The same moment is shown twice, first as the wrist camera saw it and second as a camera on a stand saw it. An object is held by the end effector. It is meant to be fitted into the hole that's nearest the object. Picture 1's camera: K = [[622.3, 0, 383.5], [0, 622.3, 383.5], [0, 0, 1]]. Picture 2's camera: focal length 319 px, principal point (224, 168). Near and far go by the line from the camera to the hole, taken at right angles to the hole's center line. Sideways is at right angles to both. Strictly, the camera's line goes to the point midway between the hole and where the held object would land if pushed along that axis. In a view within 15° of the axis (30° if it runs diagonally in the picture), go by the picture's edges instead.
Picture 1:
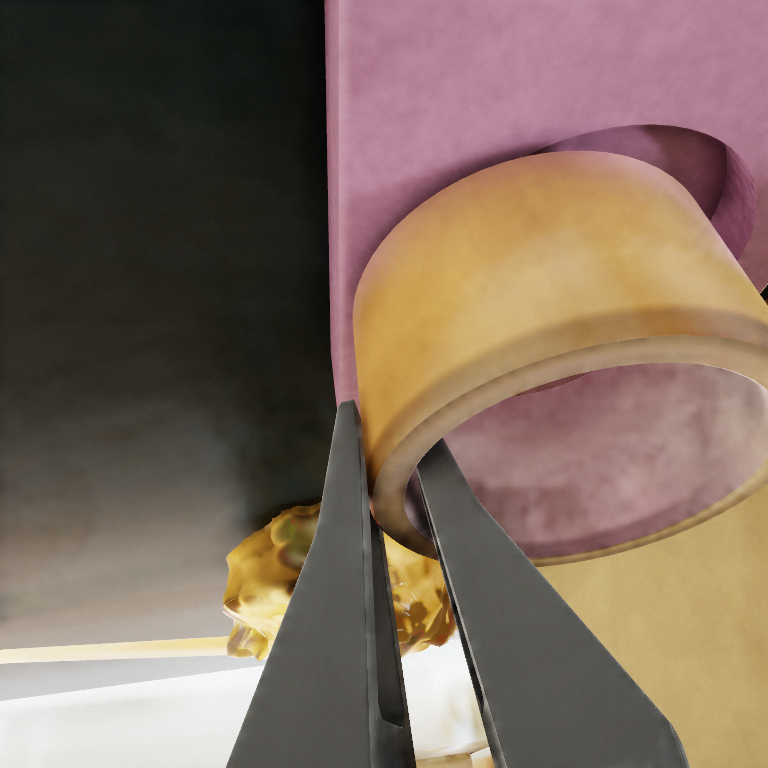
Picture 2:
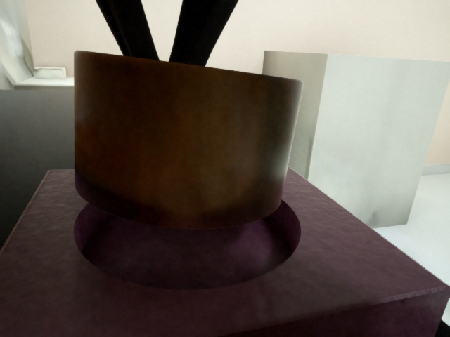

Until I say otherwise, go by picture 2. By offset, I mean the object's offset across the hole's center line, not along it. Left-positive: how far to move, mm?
-3.8 mm
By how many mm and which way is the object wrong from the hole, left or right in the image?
3.8 mm left
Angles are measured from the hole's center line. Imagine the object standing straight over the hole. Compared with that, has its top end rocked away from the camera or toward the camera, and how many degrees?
Away from the camera, 3 degrees.
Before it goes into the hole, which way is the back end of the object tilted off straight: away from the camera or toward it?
The back end is tilted 3° away from the camera.
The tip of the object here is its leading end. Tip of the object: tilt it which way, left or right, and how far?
4° to the right
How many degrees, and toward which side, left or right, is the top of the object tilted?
4 degrees, right
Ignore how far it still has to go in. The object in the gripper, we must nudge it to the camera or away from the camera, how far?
To the camera, 13.7 mm.
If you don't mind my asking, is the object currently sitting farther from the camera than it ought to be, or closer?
farther
